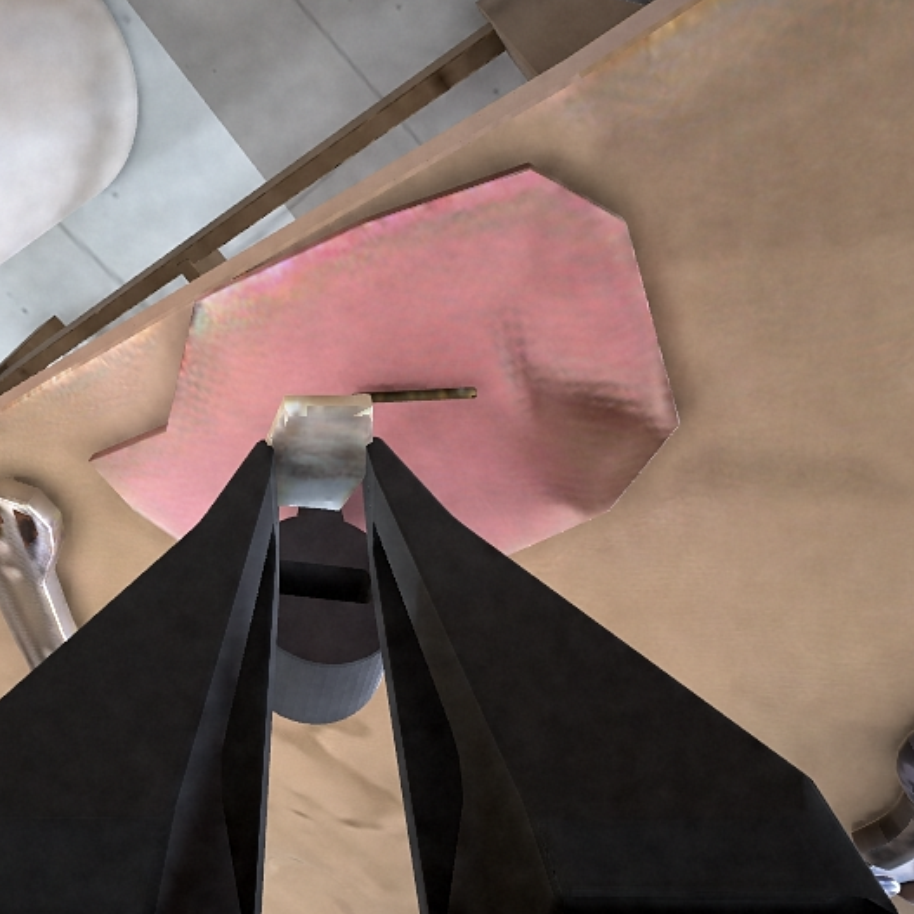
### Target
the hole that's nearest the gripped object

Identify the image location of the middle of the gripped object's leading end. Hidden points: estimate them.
(307, 500)
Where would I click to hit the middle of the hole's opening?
(321, 581)
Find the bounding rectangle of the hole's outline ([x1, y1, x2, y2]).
[269, 558, 374, 604]
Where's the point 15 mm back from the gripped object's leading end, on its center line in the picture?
(320, 446)
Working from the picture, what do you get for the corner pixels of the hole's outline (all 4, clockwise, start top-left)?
(271, 558), (371, 570), (374, 604), (269, 592)
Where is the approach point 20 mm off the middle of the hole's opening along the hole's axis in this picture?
(335, 521)
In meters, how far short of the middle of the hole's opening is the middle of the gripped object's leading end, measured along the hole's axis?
0.0332 m
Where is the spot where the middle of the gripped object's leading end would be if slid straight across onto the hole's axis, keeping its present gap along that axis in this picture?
(346, 476)
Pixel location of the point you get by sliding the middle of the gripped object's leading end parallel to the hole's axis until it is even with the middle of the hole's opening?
(286, 607)
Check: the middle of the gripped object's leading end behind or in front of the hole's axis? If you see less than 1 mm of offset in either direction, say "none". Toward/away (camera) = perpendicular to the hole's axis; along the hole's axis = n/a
In front
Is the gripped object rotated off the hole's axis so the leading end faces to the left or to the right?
Left
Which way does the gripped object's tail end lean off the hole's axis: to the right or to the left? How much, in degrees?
2 deg right
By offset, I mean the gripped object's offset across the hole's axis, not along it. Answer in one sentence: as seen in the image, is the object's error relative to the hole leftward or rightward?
Its error is leftward.
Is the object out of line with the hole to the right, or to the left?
left
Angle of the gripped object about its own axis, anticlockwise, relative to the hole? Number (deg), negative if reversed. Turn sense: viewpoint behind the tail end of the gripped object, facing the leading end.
4
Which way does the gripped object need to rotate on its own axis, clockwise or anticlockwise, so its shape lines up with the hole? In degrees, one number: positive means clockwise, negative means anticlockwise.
4
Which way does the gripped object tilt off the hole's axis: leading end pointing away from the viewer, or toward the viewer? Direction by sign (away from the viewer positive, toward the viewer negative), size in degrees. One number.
4
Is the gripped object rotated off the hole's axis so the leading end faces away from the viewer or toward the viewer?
Away
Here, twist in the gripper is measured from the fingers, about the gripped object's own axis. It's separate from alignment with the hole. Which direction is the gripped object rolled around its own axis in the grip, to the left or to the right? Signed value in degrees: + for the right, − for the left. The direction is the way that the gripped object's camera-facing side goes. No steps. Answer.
1
